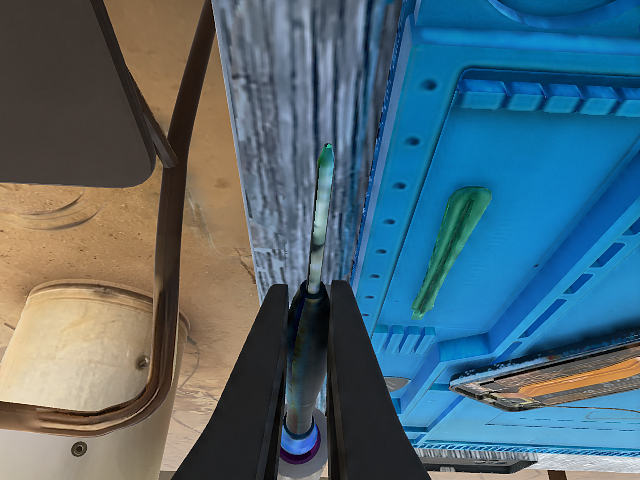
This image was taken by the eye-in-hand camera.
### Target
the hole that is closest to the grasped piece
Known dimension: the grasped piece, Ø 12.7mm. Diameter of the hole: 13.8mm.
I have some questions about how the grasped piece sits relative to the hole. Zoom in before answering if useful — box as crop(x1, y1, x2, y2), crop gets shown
crop(230, 350, 360, 480)
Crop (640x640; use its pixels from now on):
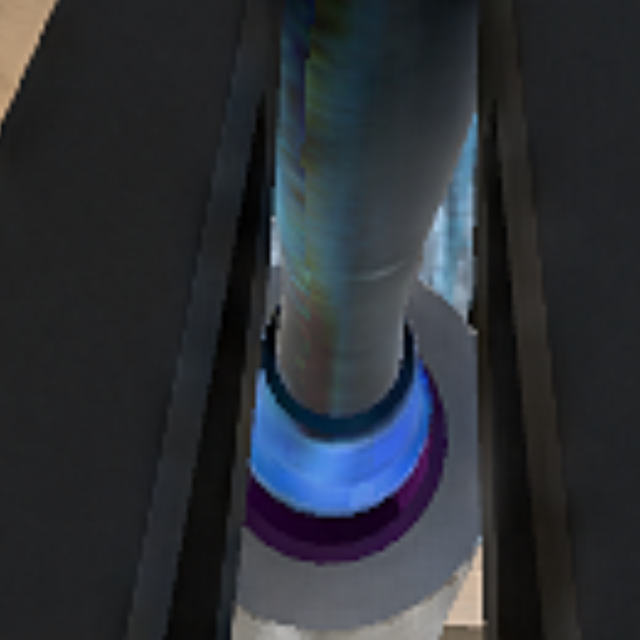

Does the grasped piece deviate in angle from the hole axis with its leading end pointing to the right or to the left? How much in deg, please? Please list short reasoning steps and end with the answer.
Leading end at [332, 416]
50 mm back along its center line: [366, 93]
If it were straight, that would be at [356, 195]
The difference has a component of 8.6 px to the right
At about 20.51 px/mm, that's 8.6 / 20.51 = 0.4 mm
Its tail end leans asin(0.4 / 50) = 0° that way
=> 0°

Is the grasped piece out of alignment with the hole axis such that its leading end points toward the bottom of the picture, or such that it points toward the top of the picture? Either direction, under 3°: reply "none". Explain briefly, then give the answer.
Leading end at [332, 416]
50 mm back along its center line: [366, 93]
If it were straight, that would be at [356, 195]
The difference has a component of 104.2 px toward the top of the picture
At about 20.43 px/mm, that's 104.2 / 20.43 = 5.1 mm
Its tail end leans asin(5.1 / 50) = 6° that way, so its leading end points toward the bottom of the picture
=> Down
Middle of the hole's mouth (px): [330, 435]
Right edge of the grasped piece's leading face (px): [428, 418]
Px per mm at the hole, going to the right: 14.5
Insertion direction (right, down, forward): [-0.06, 0.56, 0.83]
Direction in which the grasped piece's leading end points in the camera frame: [-0.07, 0.64, 0.77]
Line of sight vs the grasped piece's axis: 17°

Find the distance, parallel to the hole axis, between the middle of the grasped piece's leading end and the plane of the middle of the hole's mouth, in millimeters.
Can't tell exactly when looking along the axis: about 4 to 22 mm. A side view would help.
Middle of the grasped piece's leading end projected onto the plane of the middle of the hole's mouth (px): [329, 440]
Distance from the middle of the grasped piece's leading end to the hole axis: 0.3 mm
